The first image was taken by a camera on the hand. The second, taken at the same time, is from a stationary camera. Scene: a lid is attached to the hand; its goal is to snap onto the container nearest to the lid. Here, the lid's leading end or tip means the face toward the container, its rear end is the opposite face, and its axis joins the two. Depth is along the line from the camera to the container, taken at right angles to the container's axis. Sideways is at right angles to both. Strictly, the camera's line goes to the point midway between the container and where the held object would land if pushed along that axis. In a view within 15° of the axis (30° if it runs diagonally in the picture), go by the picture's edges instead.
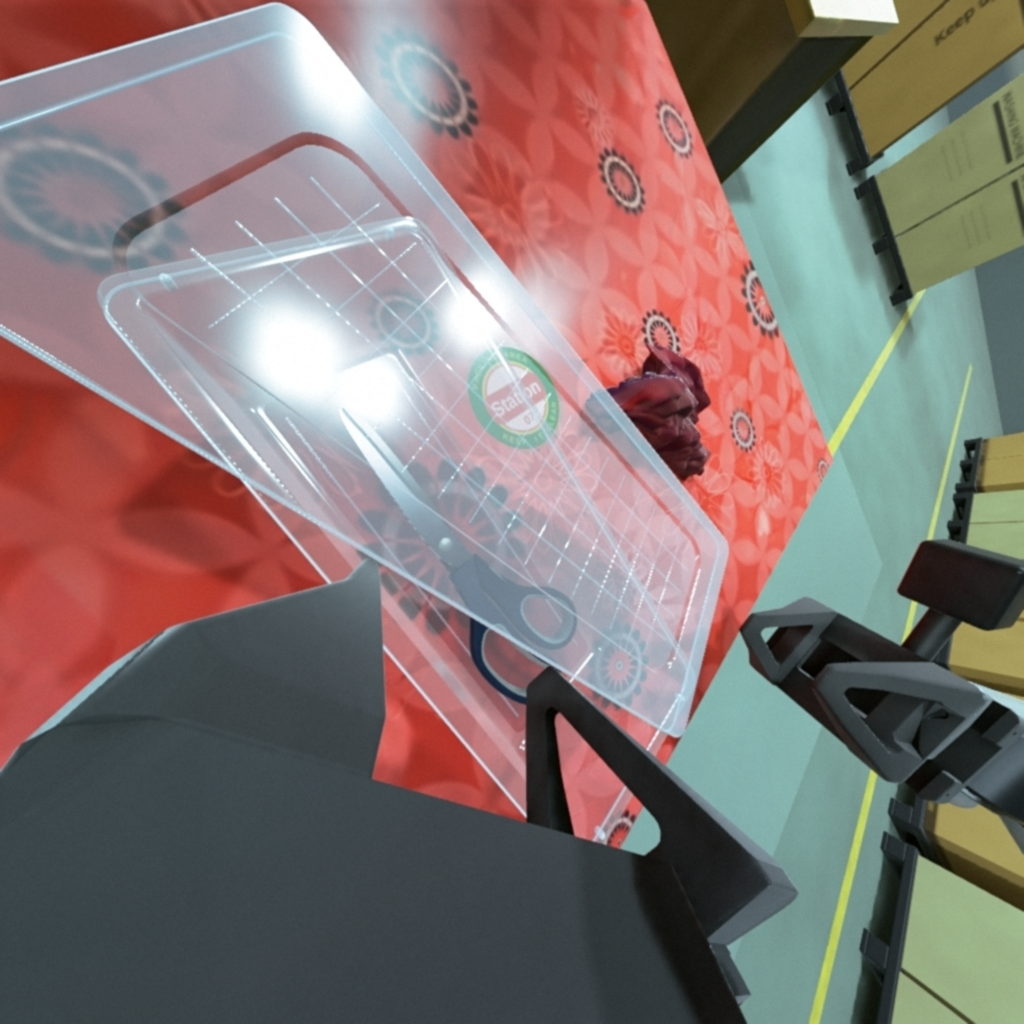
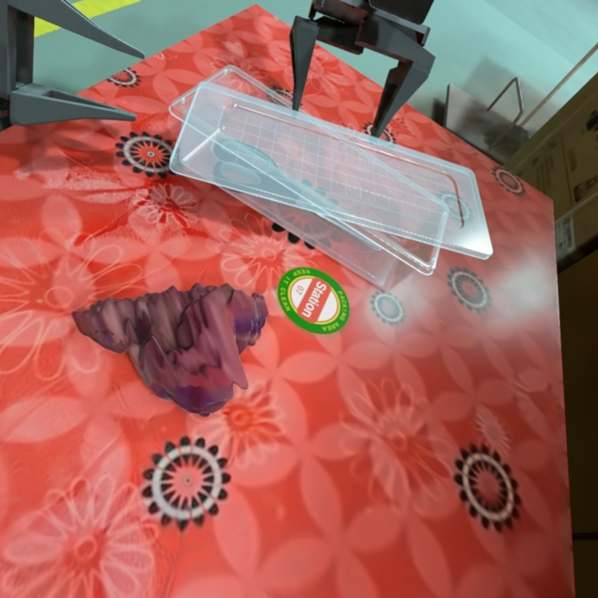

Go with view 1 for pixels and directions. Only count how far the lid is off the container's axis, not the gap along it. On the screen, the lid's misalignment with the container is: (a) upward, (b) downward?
(a) upward
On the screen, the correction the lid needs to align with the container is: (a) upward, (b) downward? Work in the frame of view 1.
(b) downward
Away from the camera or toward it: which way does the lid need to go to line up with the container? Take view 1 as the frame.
toward
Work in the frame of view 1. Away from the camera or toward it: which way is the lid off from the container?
away
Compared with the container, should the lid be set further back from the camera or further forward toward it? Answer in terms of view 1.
Further forward
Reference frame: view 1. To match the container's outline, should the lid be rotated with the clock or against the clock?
with
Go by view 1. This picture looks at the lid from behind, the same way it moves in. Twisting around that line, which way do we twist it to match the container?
Clockwise.
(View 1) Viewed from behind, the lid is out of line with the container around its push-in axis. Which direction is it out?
Counterclockwise
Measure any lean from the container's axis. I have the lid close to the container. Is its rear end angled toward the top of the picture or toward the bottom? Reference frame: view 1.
Bottom
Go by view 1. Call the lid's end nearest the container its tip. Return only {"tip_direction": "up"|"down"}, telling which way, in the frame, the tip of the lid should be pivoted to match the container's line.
{"tip_direction": "down"}
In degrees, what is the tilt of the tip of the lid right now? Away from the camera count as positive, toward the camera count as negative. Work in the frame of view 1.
-5°
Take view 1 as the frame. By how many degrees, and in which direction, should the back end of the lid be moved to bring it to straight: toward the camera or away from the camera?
5°, toward the camera
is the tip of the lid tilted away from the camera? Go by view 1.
no
